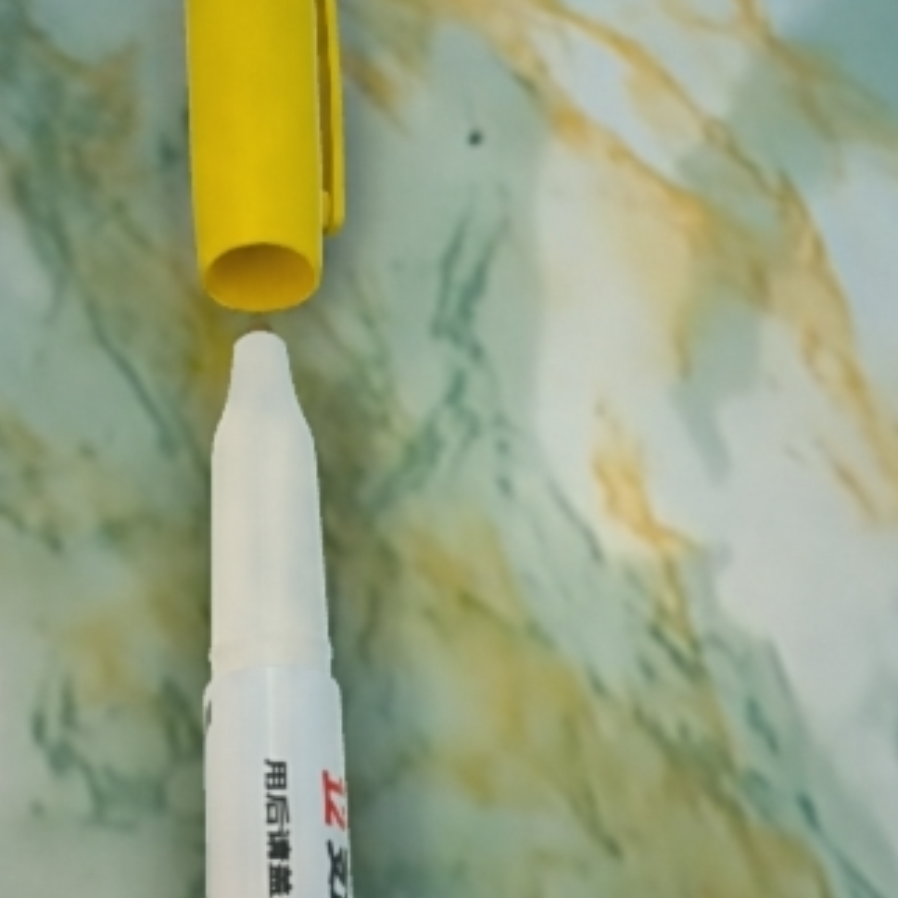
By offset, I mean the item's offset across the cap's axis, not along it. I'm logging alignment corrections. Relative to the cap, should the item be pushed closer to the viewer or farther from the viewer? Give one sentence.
It should be pushed farther from the viewer.

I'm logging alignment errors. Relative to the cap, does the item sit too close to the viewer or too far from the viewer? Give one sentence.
It sits too close to the viewer.

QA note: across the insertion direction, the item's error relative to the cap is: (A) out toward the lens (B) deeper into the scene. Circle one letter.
A
